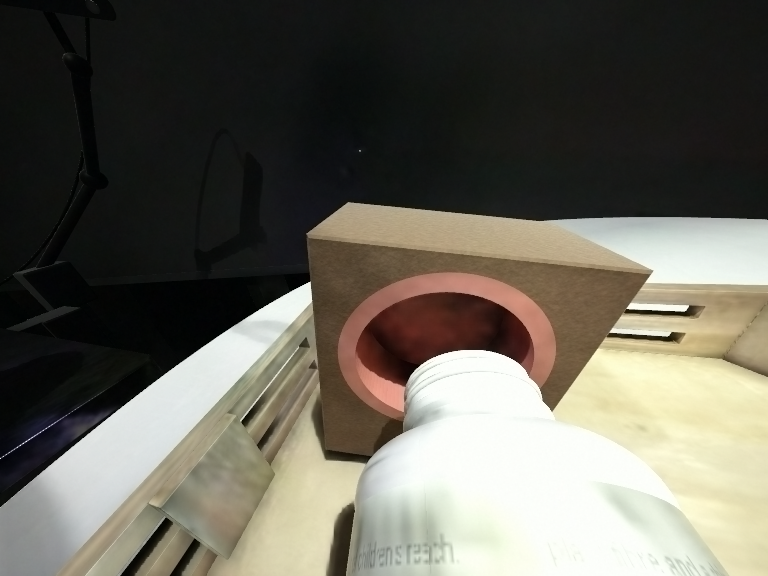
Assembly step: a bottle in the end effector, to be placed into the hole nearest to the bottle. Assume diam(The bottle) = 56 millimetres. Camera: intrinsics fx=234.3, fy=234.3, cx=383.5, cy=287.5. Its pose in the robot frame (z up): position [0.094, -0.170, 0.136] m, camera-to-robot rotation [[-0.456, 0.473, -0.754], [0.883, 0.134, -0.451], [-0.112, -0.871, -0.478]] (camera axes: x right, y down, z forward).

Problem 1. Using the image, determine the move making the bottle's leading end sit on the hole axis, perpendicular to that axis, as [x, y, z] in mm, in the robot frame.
[2.4, -6.0, 0.7]
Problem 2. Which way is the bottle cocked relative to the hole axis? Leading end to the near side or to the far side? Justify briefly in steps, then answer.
Leading end at [465, 389]
30 mm back along its center line: [499, 532]
If it were straight, that would be at [499, 529]
The difference has a component of 4.0 px to the far side
At about 2.06 px/mm, that's 4.0 / 2.06 = 1.9 mm
Its back end leans asin(1.9 / 30) = 4° that way, so its leading end points to the near side
Answer: Near side
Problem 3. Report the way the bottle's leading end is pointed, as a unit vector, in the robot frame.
[-0.92, -0.38, 0.06]
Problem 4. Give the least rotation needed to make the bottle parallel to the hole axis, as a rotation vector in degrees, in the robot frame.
[1, -3, -1]
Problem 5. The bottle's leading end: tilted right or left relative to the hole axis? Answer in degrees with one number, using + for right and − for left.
0
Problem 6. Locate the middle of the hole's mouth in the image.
[440, 366]
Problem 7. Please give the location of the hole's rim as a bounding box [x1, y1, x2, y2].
[355, 292, 533, 418]
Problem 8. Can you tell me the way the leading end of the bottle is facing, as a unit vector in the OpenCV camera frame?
[0.08, -0.54, 0.84]
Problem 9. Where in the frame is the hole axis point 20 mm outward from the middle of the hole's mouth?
[448, 427]
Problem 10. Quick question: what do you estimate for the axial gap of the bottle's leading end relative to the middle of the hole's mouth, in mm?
8.1
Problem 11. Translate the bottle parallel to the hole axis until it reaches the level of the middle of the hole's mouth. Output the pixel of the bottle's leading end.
[460, 367]
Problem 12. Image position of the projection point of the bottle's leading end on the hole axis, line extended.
[443, 387]
